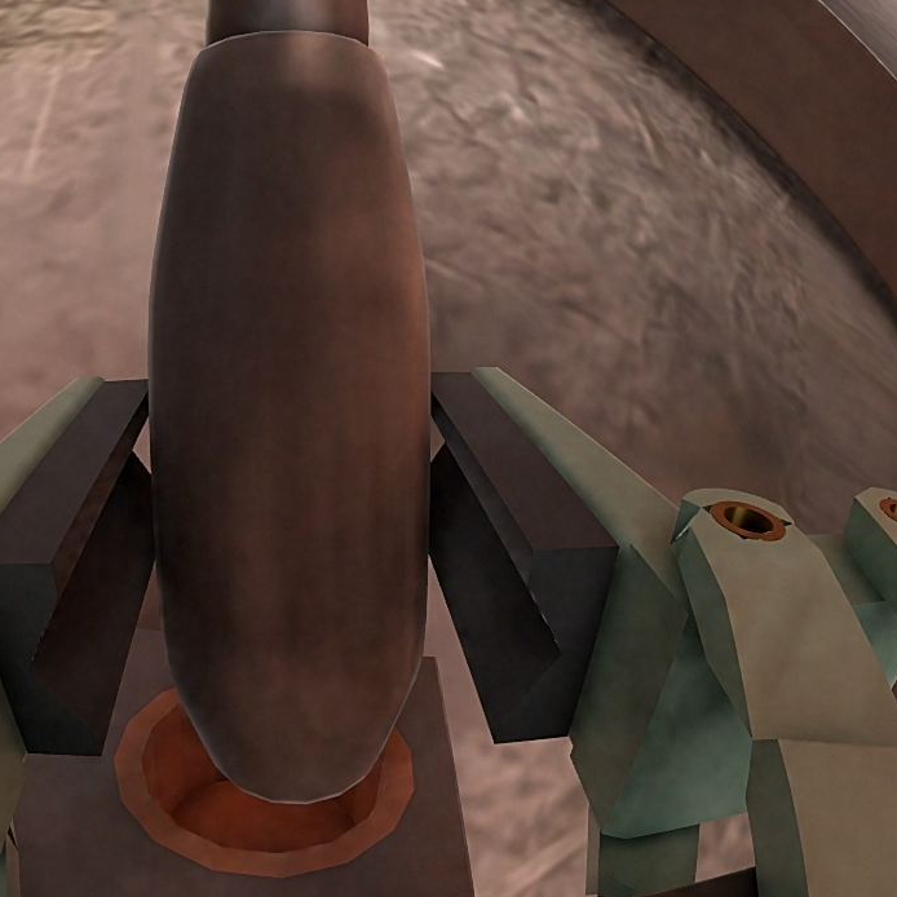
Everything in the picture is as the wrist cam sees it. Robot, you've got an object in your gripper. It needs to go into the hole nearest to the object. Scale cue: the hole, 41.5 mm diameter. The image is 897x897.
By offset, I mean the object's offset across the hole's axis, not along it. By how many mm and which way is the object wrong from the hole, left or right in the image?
5.1 mm right
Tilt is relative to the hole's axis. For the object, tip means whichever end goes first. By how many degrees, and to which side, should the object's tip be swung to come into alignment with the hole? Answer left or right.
4 degrees, left
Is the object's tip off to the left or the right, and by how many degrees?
The right, 4°
